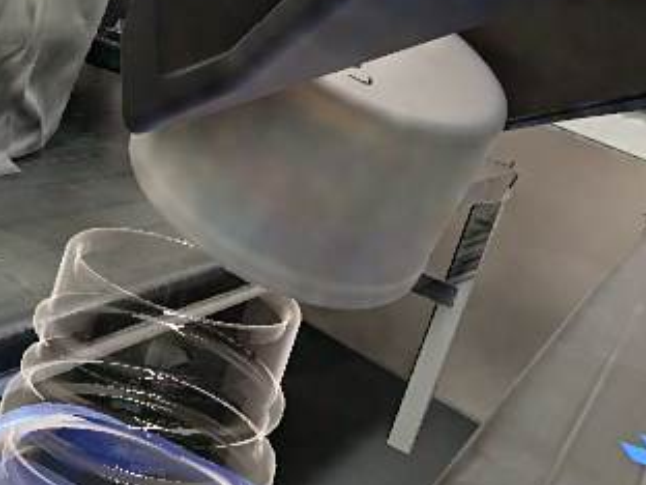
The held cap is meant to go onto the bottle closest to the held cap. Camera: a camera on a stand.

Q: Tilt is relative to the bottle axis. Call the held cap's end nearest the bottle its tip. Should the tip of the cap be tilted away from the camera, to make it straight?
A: No
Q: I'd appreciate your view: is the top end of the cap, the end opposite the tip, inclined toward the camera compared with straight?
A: Yes
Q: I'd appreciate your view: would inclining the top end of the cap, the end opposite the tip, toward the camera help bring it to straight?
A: No
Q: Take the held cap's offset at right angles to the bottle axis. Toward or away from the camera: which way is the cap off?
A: Toward the camera
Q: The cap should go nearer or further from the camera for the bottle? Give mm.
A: Further, 6.5 mm.
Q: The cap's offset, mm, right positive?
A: 8.1 mm
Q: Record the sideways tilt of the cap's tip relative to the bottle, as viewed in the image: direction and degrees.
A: Left, 8°
